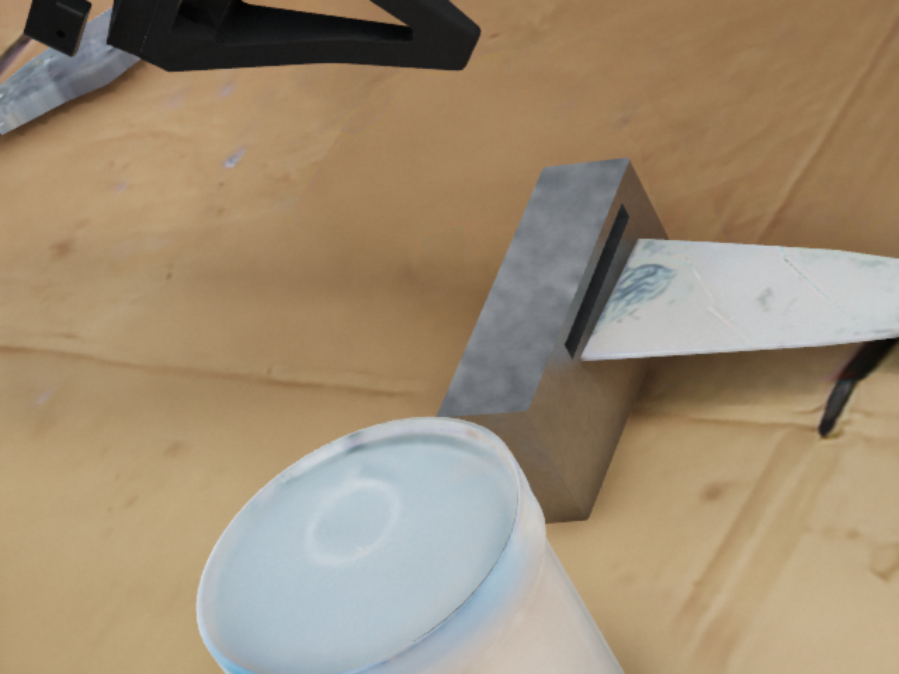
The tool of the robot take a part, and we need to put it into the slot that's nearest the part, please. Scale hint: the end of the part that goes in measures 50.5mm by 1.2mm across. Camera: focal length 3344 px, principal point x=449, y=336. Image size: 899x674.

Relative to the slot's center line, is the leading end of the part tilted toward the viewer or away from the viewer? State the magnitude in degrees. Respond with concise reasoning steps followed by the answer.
Leading end at x=609, y=298
50 mm back along its center line: x=785, y=299
If it were straight, that would be at x=779, y=283
The difference has a component of 5.5 px away from the viewer
At about 1.57 px/mm, that's 5.5 / 1.57 = 3.5 mm
Its tail end leans asin(3.5 / 50) = 4° that way, so its leading end points toward the viewer
So: 4 deg toward

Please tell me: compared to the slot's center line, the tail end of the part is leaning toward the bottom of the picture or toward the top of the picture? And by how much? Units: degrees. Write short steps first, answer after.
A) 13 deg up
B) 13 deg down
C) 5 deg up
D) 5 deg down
Leading end at x=609, y=298
50 mm back along its center line: x=785, y=299
If it were straight, that would be at x=779, y=283
The difference has a component of 16.8 px toward the bottom of the picture
At about 3.82 px/mm, that's 16.8 / 3.82 = 4.4 mm
Its tail end leans asin(4.4 / 50) = 5° that way, so its leading end points toward the top of the picture
So: D

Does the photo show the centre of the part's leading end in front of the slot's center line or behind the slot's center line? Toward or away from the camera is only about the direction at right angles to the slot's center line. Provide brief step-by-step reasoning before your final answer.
Leading end at x=609, y=298, slot at x=597, y=279
Gap along the axis ≈ 0.9 mm
Pushed straight in, it lands at x=606, y=298
Its miss has a component of 7.5 px away from the viewer
Scale that way ≈ 1.71 px/mm
Offset = 7.5 / 1.71 = 4.4 mm
So: behind

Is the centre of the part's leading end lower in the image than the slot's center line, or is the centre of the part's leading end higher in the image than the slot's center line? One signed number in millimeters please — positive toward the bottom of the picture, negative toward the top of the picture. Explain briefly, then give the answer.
Leading end at x=609, y=298, slot at x=597, y=279
Gap along the axis ≈ 0.9 mm
Pushed straight in, it lands at x=606, y=298
Its miss has a component of 19.7 px toward the bottom of the picture
Scale that way ≈ 3.73 px/mm
Offset = 19.7 / 3.73 = 5.3 mm
So: 5.3

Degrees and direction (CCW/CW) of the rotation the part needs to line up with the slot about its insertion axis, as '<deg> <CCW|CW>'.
5 CCW
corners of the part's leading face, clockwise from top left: x=637, y=238, x=638, y=241, x=581, y=360, x=579, y=357
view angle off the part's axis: 67 deg
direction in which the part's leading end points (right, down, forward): [-0.90, -0.01, 0.43]
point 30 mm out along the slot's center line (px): x=698, y=270
